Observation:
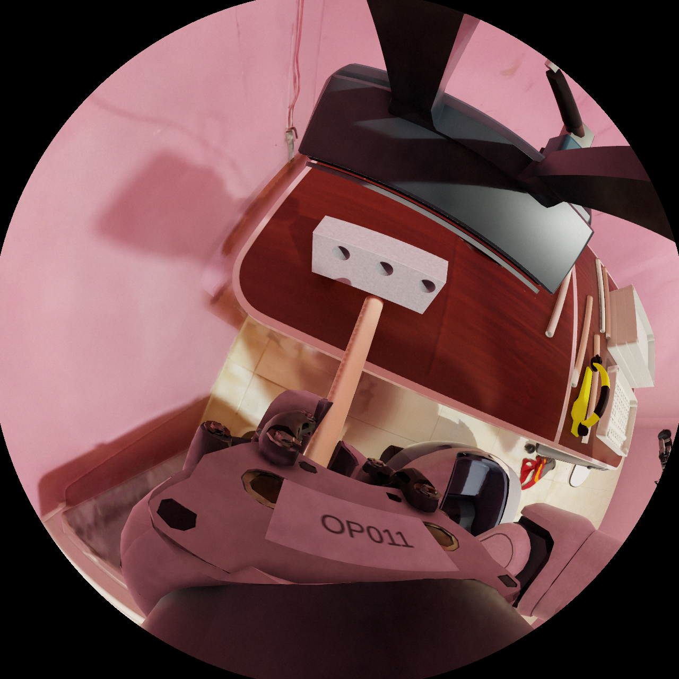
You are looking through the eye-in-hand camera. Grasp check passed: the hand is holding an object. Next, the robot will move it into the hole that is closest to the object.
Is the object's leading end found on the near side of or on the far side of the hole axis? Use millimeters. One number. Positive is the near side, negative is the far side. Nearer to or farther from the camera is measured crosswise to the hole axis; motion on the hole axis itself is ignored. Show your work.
Leading end at (374, 302), hole at (384, 268)
Gap along the axis ≈ 34.9 mm
Pushed straight in, it lands at (384, 273)
Its miss has a component of 3.8 px to the far side
Scale that way ≈ 0.77 px/mm
Offset = 3.8 / 0.77 = 4.9 mm
Answer: -4.9

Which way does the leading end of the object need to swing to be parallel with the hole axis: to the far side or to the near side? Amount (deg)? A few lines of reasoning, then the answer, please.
Leading end at (374, 302)
50 mm back along its center line: (356, 353)
If it were straight, that would be at (353, 355)
The difference has a component of 2.8 px to the near side
At about 0.56 px/mm, that's 2.8 / 0.56 = 5.0 mm
Its back end leans asin(5.0 / 50) = 6° that way, so its leading end points to the far side
Answer: 6° to the near side

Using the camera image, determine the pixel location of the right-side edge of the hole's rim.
(393, 272)

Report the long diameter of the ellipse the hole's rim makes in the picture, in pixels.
19

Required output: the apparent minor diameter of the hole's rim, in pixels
13

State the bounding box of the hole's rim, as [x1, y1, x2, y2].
[374, 261, 393, 275]

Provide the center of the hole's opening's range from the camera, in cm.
21.6 cm

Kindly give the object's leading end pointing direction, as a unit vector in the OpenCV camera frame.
[0.33, -0.79, 0.52]

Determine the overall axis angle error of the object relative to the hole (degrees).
6
